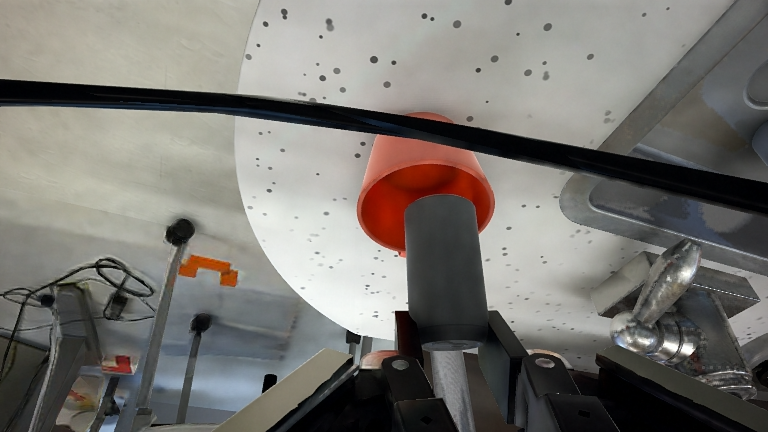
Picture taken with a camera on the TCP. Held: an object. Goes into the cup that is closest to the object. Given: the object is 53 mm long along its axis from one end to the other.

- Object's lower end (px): (439, 207)
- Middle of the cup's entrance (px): (425, 213)
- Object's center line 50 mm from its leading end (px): (449, 336)
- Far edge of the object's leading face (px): (440, 222)
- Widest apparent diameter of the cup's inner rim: 129 px
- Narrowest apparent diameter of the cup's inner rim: 87 px
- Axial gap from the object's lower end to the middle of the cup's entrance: 5 mm
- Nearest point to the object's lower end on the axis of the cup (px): (426, 221)
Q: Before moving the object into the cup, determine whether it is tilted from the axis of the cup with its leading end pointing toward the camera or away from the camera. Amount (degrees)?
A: Toward, 16°
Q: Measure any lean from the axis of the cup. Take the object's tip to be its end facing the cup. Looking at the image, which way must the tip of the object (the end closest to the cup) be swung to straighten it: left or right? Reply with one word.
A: left
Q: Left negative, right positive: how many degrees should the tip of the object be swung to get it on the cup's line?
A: -2°
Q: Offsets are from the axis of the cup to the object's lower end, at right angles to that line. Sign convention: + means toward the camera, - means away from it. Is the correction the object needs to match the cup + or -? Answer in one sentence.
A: The correction is -.
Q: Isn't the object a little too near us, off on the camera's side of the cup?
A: Yes
